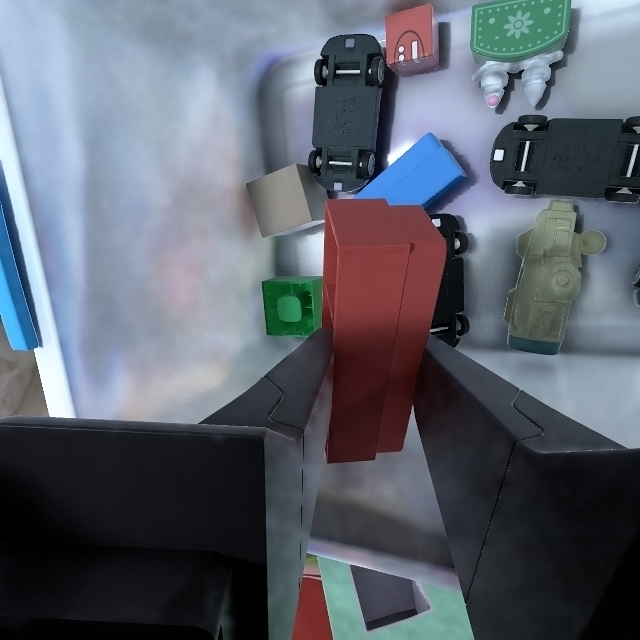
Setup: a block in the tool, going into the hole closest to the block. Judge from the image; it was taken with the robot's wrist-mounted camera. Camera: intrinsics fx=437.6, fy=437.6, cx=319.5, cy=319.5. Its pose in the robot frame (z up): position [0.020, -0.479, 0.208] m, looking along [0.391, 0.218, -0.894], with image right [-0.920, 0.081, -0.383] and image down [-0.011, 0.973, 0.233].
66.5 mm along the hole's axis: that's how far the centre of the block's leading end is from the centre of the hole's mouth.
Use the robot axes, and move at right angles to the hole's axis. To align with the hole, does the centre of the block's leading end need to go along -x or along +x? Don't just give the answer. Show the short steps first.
Move right ≈ -0.2 mm, along [-0.91, -0.11, -0.39]
Move farther from the camera ≈ -7.4 mm, along [0.40, -0.26, -0.88]
x: -0.2 × -0.91 + -7.4 × 0.4 = -2.8 mm
Answer: -x
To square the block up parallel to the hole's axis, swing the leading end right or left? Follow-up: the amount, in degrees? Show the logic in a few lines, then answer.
Leading end at (357, 429)
50 mm back along its center line: (374, 288)
If it were straight, that would be at (327, 274)
The difference has a component of 41.9 px right
At about 4.29 px/mm, that's 41.9 / 4.29 = 9.8 mm
Its back end leans asin(9.8 / 50) = 11° that way, so its leading end points left
Answer: right, 11°
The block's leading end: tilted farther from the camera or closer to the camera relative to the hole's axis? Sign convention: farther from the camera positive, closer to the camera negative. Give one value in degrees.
11
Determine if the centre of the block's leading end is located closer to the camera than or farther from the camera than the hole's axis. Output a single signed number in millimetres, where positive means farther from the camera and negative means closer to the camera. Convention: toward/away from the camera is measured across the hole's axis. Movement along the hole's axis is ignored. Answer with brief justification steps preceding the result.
Leading end at (357, 429), hole at (388, 586)
Gap along the axis ≈ 66.5 mm
Pushed straight in, it lands at (384, 566)
Its miss has a component of 20.7 px farther from the camera
Scale that way ≈ 2.79 px/mm
Offset = 20.7 / 2.79 = 7.4 mm
Answer: 7.4
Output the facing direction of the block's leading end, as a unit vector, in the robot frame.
[0.25, 0.90, -0.36]
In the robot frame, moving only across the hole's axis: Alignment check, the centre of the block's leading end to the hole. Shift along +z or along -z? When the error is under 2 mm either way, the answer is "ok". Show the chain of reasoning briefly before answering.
Move right ≈ -0.2 mm, along [-0.91, -0.11, -0.39]
Move farther from the camera ≈ -7.4 mm, along [0.40, -0.26, -0.88]
z: -0.2 × -0.39 + -7.4 × -0.88 = 6.6 mm
Answer: +z
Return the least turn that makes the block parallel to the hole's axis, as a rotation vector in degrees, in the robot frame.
[5, 4, 14]
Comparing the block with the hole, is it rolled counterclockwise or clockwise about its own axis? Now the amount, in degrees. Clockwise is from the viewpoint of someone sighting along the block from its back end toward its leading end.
clockwise, 6°
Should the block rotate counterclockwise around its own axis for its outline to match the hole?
yes
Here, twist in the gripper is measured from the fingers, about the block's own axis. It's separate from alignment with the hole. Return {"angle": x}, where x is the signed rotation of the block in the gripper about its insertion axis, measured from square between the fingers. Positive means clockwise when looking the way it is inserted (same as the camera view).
{"angle": -8}
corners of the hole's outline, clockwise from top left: (349, 565), (406, 547), (431, 610), (367, 631)
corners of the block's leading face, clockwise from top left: (318, 403), (384, 399), (402, 458), (326, 464)
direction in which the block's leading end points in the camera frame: [-0.02, 0.79, 0.61]
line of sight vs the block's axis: 39°
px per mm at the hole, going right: 2.9
